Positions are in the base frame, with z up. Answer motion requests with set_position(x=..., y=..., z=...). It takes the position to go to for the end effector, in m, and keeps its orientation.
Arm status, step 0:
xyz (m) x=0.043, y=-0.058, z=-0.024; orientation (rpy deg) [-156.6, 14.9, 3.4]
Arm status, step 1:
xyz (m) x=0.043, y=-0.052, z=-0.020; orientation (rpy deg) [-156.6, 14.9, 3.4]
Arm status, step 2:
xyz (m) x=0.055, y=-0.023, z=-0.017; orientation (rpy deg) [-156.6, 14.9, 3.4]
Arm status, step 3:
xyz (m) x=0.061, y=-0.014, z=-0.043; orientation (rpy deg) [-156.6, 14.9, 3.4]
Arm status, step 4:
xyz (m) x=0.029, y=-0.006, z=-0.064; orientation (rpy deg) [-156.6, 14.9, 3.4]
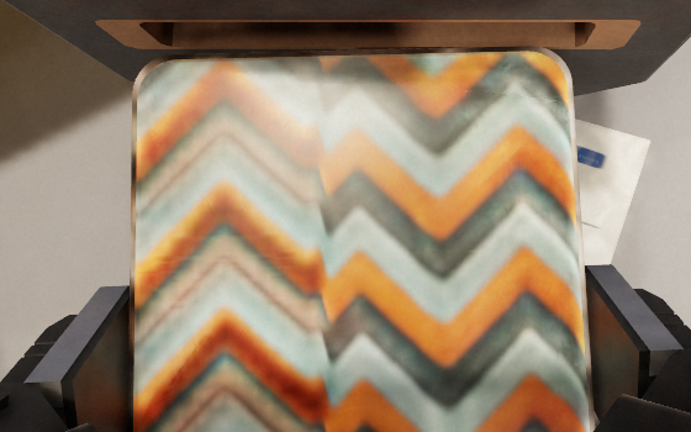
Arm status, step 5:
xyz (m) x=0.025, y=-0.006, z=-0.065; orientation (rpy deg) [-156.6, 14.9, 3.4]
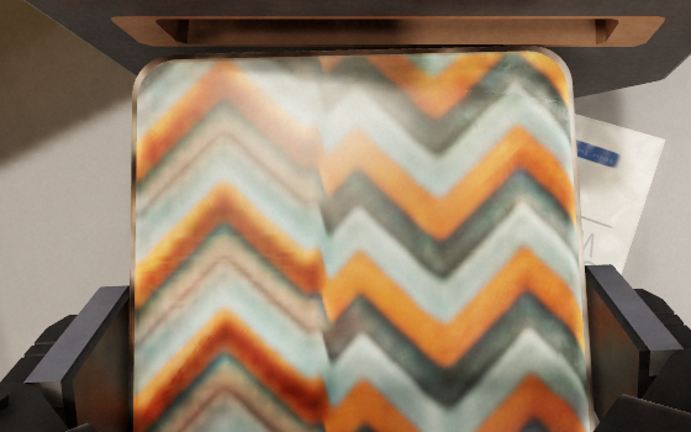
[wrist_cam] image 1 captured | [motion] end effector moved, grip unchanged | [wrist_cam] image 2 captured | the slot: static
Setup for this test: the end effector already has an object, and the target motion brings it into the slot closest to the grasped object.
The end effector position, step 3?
x=0.061, y=-0.014, z=-0.043
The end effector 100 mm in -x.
set_position(x=-0.075, y=-0.006, z=-0.065)
